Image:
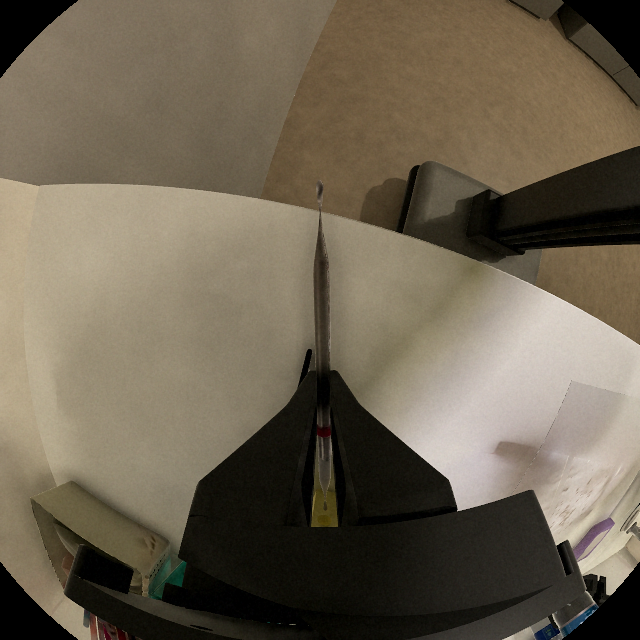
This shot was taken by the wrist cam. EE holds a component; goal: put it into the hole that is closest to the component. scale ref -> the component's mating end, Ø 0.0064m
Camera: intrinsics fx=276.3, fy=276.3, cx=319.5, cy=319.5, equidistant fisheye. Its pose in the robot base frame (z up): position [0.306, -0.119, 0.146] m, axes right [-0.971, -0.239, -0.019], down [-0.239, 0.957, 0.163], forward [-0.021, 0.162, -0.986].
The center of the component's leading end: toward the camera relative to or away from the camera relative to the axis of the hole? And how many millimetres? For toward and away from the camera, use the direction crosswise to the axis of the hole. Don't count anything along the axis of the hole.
away, 5.8 mm
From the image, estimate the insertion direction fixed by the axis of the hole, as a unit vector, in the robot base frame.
[0.00, 1.00, 0.00]
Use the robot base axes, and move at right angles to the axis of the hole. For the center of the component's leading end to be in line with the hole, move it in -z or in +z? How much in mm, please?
+z, 6.1 mm
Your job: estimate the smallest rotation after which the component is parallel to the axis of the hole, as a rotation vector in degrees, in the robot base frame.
[8, 0, -15]
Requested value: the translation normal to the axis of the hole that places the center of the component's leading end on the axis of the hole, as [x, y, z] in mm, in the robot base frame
[-0.2, 0.0, 6.1]
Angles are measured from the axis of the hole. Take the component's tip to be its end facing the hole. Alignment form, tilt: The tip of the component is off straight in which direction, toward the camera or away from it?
The tip is off straight by 12° away from the camera.
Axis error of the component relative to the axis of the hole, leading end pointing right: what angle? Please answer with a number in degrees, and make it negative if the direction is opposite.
12
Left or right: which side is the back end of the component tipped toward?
Left
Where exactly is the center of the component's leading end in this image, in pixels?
(325, 510)
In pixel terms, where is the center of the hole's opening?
(324, 520)
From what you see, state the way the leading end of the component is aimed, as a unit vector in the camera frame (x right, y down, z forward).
[0.02, 0.96, 0.29]
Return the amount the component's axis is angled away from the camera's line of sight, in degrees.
34 degrees
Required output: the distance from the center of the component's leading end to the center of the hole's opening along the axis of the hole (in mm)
3.0 mm
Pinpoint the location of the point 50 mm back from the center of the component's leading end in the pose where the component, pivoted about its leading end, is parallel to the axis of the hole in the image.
(348, 452)
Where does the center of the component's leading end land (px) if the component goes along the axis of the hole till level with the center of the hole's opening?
(324, 513)
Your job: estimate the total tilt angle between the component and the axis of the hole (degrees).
17 degrees
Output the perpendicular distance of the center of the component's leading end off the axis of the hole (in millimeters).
6.1 mm
